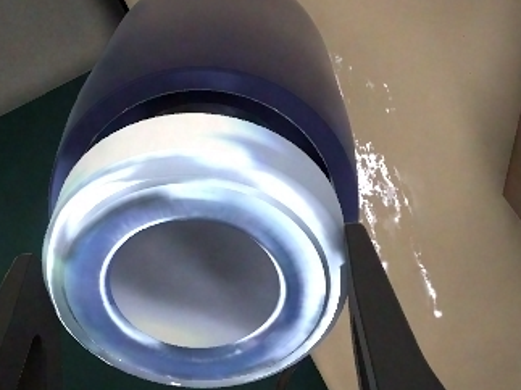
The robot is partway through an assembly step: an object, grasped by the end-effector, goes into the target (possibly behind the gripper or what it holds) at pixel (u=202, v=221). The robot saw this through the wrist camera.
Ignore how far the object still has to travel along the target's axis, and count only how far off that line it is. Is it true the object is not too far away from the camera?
Yes

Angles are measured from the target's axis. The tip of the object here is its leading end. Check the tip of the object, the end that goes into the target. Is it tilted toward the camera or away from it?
Toward the camera
